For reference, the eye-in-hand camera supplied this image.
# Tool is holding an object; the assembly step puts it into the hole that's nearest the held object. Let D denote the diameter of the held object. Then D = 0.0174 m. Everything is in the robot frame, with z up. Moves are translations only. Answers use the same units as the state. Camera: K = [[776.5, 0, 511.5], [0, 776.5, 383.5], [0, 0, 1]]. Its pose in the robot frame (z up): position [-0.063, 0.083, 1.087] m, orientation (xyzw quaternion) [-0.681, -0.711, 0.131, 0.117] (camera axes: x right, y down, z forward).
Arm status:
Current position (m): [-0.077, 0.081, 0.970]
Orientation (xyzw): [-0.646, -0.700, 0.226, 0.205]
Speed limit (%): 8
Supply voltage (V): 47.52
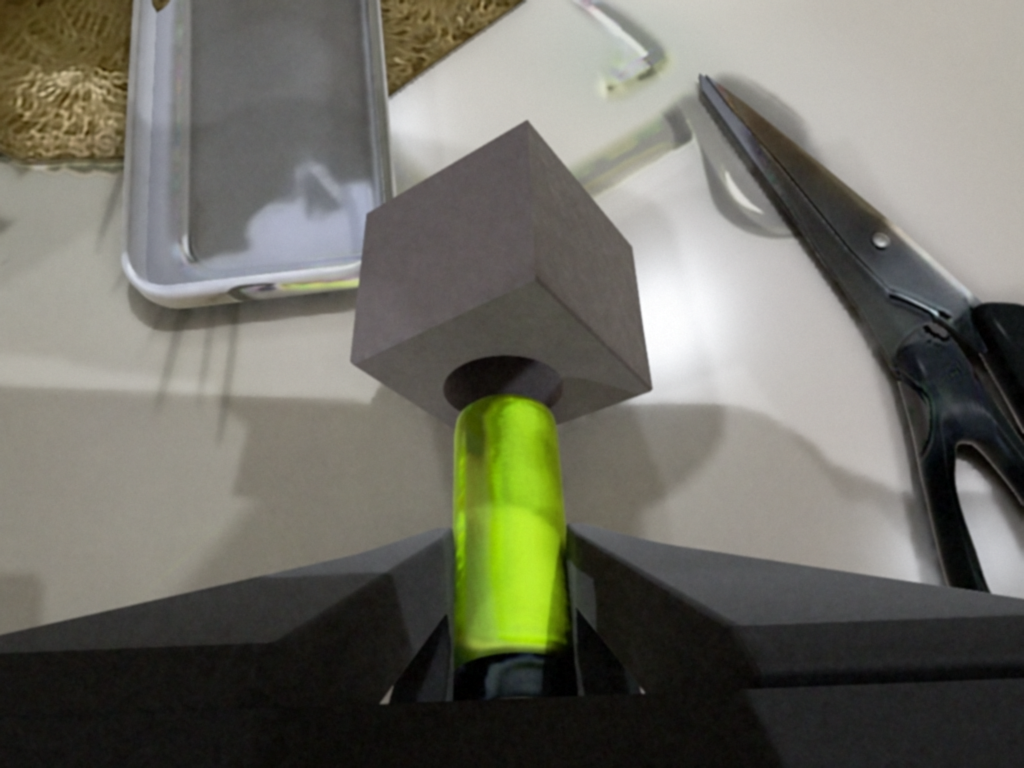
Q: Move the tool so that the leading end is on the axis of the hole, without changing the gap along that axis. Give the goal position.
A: [-0.076, 0.081, 0.967]
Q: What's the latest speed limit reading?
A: 8%
